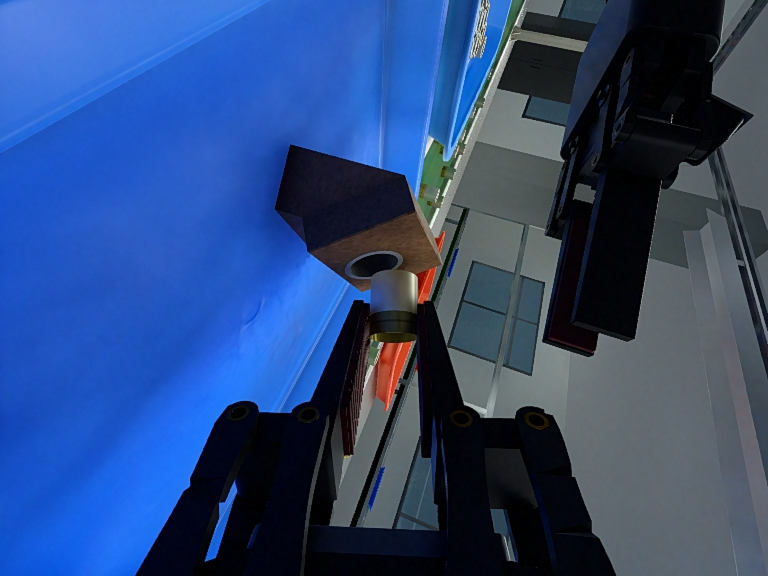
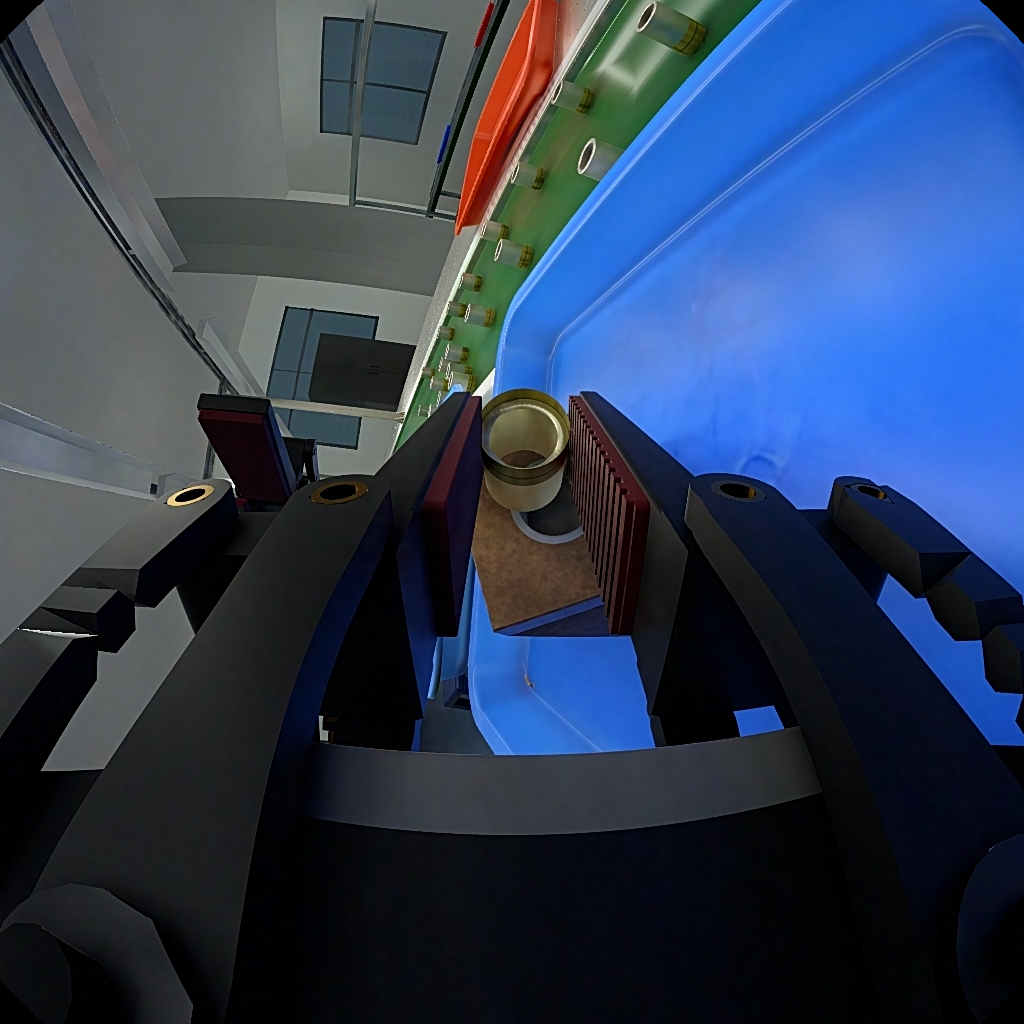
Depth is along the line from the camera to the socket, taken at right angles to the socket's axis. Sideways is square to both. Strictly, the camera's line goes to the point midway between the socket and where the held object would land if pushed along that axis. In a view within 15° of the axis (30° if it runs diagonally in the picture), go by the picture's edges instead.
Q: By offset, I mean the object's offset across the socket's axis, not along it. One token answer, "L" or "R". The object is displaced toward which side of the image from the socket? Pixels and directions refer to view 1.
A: R
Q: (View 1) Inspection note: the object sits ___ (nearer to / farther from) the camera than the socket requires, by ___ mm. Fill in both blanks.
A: Farther from, 6.0 mm
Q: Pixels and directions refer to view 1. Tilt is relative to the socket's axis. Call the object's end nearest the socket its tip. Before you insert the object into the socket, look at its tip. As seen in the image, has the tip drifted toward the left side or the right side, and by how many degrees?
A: The right side, 13 degrees
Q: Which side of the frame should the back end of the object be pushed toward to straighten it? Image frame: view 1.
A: Right
